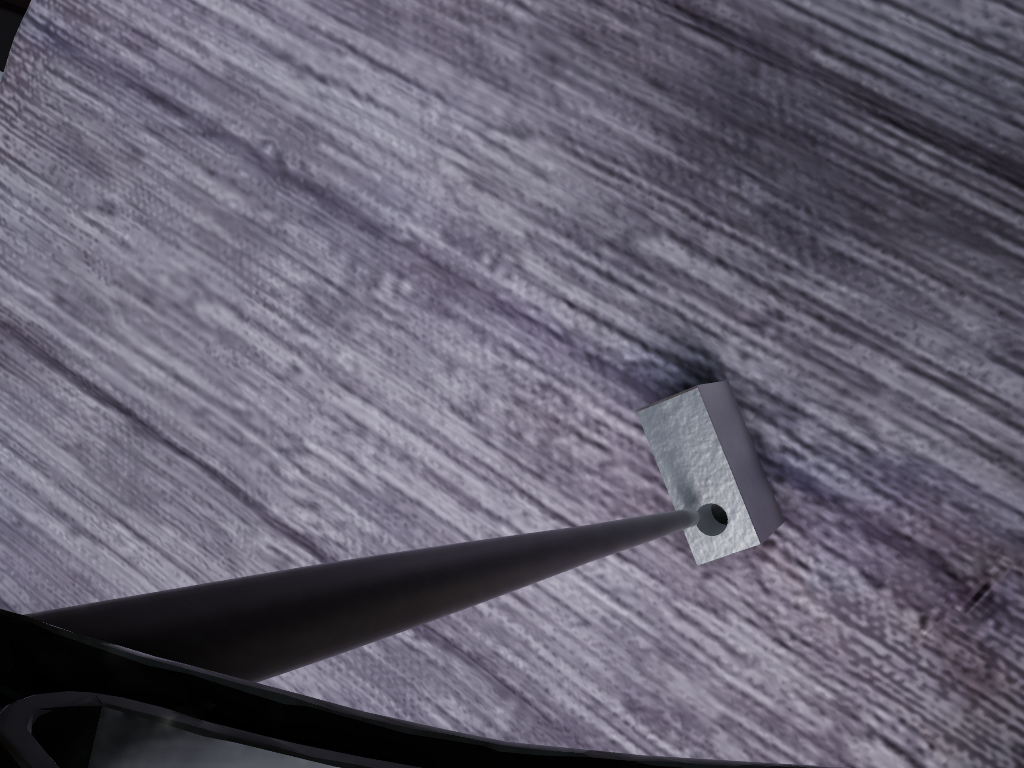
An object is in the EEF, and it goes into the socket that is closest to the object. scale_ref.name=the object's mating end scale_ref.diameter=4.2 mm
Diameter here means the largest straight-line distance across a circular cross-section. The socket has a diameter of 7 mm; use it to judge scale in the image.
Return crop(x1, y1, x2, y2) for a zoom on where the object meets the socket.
crop(640, 470, 740, 570)
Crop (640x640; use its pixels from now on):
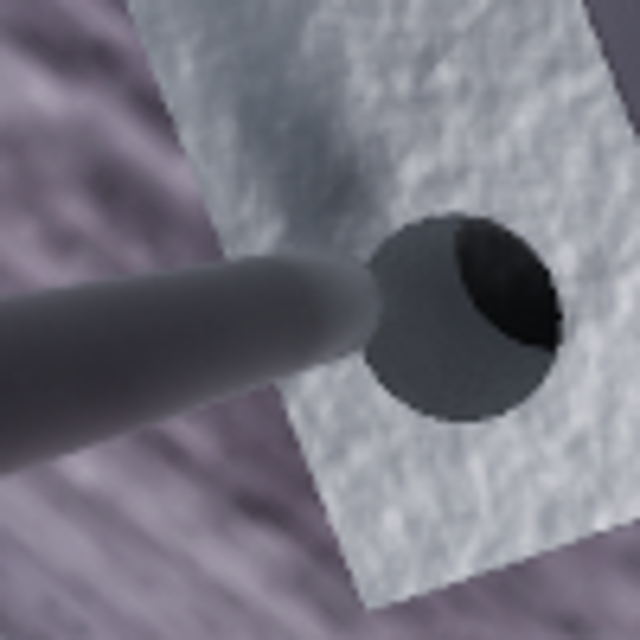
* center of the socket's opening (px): [457, 318]
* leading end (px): [330, 301]
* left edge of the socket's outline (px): [353, 312]
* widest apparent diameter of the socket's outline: 214 px
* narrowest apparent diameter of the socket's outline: 202 px
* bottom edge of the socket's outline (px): [457, 422]
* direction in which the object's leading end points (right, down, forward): [0.37, 0.05, 0.93]
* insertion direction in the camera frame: [0.37, -0.03, 0.93]

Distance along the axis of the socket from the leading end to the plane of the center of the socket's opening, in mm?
Can't tell exactly from nearly end-on: about 0 to 9 mm. A look from the side would help.
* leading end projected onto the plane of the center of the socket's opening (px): [364, 280]

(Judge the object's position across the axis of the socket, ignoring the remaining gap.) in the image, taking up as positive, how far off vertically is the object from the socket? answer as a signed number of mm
+1 mm

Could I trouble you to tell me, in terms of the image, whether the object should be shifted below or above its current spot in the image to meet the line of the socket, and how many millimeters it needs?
Below, 1 mm

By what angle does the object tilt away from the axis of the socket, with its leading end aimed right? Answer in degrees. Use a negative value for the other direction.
0

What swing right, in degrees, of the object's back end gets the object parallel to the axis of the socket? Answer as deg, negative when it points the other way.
0

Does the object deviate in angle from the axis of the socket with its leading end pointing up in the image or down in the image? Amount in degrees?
5 deg down

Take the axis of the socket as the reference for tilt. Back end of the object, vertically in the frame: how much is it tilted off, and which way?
5°, up
